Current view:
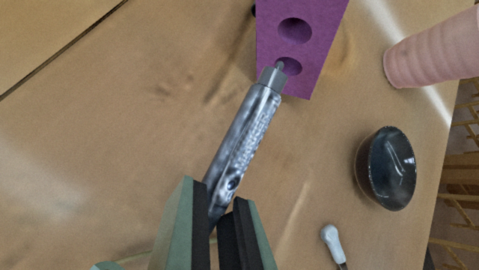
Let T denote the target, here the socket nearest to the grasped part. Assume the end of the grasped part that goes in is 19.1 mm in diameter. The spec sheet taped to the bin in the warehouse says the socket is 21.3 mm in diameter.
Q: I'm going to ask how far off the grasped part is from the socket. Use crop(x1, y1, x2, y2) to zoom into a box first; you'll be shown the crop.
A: crop(180, 0, 440, 260)
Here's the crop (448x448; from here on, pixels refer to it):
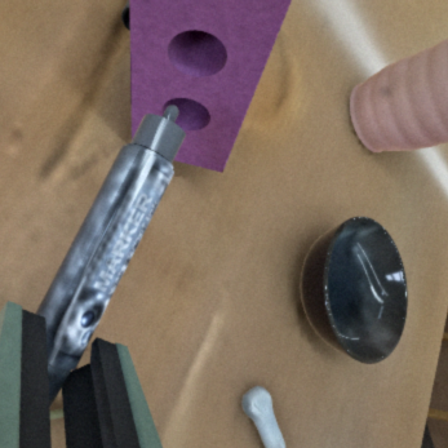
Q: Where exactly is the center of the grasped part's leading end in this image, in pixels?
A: (175, 106)
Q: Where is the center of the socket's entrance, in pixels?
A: (196, 55)
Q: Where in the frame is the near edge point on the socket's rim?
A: (204, 31)
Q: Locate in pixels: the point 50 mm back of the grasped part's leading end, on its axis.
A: (104, 244)
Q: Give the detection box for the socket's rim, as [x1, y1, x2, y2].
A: [167, 30, 227, 77]
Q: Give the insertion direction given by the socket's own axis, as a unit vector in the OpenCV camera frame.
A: [0.32, -0.89, 0.32]
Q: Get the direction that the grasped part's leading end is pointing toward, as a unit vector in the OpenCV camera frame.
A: [0.45, -0.89, 0.03]
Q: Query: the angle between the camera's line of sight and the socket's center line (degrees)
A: 46°
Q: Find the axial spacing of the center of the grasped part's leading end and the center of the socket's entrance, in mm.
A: 28 mm
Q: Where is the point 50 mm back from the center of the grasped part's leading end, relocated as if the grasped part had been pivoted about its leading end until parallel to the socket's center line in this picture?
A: (127, 246)
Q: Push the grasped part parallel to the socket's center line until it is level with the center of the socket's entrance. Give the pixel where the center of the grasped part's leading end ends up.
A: (196, 41)
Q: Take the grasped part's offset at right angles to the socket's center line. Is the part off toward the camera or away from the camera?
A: toward the camera
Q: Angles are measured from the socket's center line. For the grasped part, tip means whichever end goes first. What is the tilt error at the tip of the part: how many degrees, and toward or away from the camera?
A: 16° toward the camera
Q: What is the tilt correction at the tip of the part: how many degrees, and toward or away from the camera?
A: 16° away from the camera
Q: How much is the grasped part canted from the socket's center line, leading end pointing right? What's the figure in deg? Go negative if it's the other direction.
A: 8
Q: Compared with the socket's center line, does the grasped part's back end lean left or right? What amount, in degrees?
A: Left, 8°
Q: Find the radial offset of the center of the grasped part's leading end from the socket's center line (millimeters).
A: 6 mm
